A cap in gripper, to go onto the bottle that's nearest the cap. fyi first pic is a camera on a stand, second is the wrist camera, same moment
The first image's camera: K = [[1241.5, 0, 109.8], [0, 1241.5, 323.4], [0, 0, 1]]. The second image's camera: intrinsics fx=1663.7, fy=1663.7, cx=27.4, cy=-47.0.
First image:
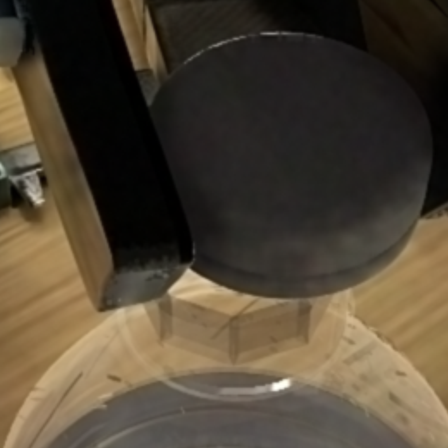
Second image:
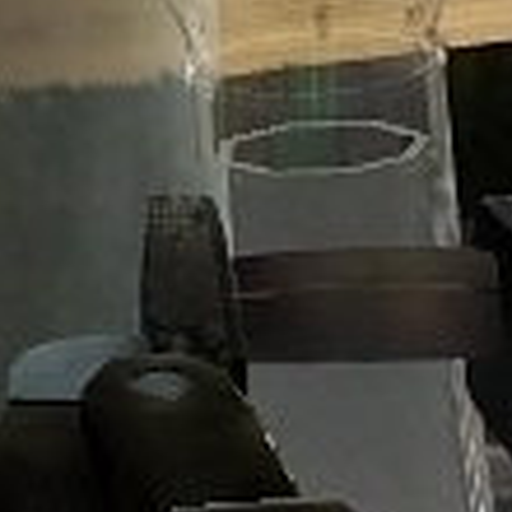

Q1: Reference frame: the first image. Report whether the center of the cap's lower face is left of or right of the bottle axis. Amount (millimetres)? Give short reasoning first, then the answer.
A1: Leading end at [280, 192], bottle at [235, 250]
Gap along the axis ≈ 10.0 mm
Pushed straight on, it lands at [276, 264]
Its miss has a component of 40.9 px right
Scale that way ≈ 9.81 px/mm
Offset = 40.9 / 9.81 = 4.2 mm
Answer: 4.2 mm right
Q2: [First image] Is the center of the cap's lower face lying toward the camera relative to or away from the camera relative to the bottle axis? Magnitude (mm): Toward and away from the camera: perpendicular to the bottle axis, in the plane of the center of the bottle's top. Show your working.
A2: The first image: leading end at [280, 192], bottle at [235, 250]
The second image: leading end at [354, 258], bottle at [320, 149]
Let g be the gap along the axis, d the offset away from the first image's camera, and s the offset to the right in the first image
s ≈ 4.2 mm
In the first image it looks 5.6 mm out along the axis: 0.71 g + 0.71 d - 0.02 s = 5.6
In the second image it looks 10.6 mm out along the axis: 0.97 g - 0.2 d + 0.13 s = 10.6
Solving: g = 10.0 mm, d = -2.0 mm
Answer: 2.0 mm toward
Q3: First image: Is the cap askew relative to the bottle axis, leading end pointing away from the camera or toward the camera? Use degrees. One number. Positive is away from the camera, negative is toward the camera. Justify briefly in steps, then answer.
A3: If it were straight, the cap would be seen about 48° from end-on
It's seen about 42° from end-on
Its back end leans 48 - 42 = 6° toward the camera, so its leading end points away from the camera
Answer: +6
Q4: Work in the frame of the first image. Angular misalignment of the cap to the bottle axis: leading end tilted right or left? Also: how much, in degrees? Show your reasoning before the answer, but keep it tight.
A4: Leading end at [280, 192]
10 mm back along its center line: [289, 117]
If it were straight, that would be at [284, 109]
The difference has a component of 5.1 px right
At about 11.26 px/mm, that's 5.1 / 11.26 = 0.5 mm
Its back end leans asin(0.5 / 10) = 3° that way, so its leading end points left
Answer: 3° left
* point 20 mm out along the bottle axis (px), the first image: [238, 94]
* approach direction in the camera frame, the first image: [0.06, 0.67, 0.74]
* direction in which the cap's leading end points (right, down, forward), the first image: [0.03, 0.58, 0.81]
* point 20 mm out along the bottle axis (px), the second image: [337, 360]
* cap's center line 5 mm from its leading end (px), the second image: [358, 311]
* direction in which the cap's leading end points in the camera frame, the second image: [-0.02, -0.97, 0.25]
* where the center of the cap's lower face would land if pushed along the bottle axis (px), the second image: [346, 157]
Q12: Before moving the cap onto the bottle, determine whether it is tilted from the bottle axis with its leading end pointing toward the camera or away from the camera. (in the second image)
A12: toward
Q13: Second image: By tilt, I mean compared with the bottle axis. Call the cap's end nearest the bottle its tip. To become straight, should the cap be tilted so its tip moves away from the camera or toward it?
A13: It should be tilted so its tip moves away from the camera.
